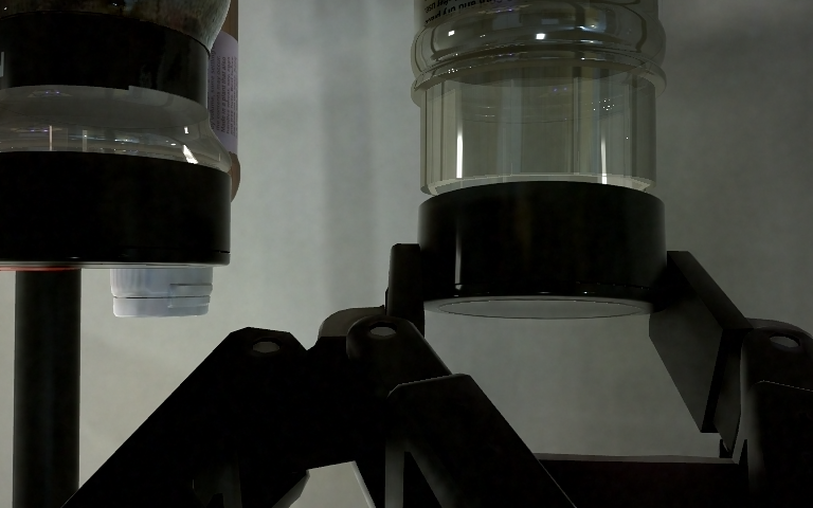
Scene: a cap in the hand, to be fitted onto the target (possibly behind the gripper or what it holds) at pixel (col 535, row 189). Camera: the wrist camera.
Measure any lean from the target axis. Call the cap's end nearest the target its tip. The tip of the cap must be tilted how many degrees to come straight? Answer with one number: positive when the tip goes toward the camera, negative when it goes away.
+7°
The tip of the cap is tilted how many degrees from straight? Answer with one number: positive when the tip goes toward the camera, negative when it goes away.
-7°
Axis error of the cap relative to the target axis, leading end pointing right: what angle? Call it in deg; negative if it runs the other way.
0
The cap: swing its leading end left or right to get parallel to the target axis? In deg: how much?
0°
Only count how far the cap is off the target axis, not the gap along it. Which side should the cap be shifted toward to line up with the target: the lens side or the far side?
the lens side
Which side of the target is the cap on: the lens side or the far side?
the far side
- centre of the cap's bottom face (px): (537, 211)
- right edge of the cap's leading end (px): (663, 210)
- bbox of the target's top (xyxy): [426, 173, 650, 201]
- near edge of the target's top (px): (535, 174)
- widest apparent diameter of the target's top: 224 px
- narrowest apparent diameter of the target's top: 27 px
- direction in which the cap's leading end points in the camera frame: [0.03, -0.99, 0.17]
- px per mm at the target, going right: 4.6
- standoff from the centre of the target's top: 4.5 mm
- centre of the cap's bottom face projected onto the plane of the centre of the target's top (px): (537, 191)
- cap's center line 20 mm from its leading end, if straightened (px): (538, 300)
